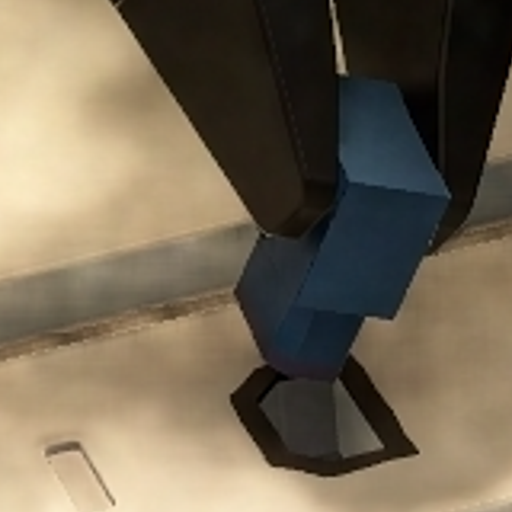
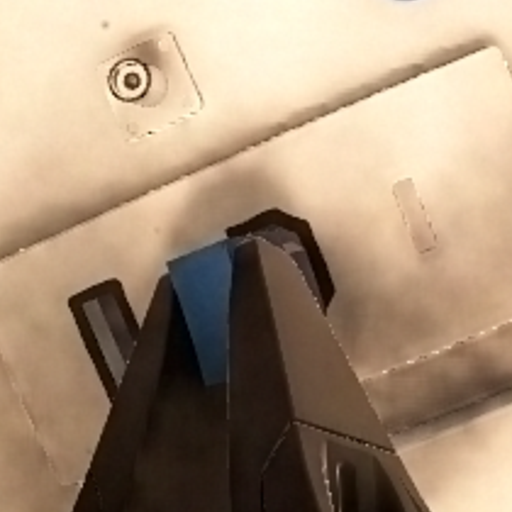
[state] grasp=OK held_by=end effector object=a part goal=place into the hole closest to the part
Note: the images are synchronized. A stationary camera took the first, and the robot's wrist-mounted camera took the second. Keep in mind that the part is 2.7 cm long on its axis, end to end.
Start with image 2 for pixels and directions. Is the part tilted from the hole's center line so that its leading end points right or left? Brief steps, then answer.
Leading end at (298, 288)
20 mm back along its center line: (238, 307)
If it were straight, that would be at (289, 306)
The difference has a component of 52.6 px left
At about 6.23 px/mm, that's 52.6 / 6.23 = 8.4 mm
Its rear end leans asin(8.4 / 20) = 25° that way, so its leading end points right
Final answer: Right
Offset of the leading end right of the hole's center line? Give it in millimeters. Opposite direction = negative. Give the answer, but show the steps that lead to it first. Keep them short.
Leading end at (298, 288), hole at (284, 271)
Gap along the axis ≈ 9.6 mm
Pushed straight in, it lands at (301, 280)
Its miss has a component of 17.0 px right
Scale that way ≈ 5.2 px/mm
Offset = 17.0 / 5.2 = 3.3 mm
Final answer: 3.3
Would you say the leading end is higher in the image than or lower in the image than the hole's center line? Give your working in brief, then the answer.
Leading end at (298, 288), hole at (284, 271)
Gap along the axis ≈ 9.6 mm
Pushed straight in, it lands at (301, 280)
Its miss has a component of 9.3 px down in the image
Scale that way ≈ 5.19 px/mm
Offset = 9.3 / 5.19 = 1.8 mm
Final answer: Lower
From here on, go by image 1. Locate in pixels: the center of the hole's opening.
(316, 414)
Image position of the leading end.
(281, 331)
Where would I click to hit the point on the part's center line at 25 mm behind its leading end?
(366, 145)
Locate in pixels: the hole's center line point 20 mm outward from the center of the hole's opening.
(303, 258)
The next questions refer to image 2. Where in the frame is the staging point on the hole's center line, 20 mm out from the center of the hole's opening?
(275, 286)
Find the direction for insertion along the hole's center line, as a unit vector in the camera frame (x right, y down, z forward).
[0.21, -0.13, 0.97]
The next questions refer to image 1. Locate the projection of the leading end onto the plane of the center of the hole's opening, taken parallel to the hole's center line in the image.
(287, 406)
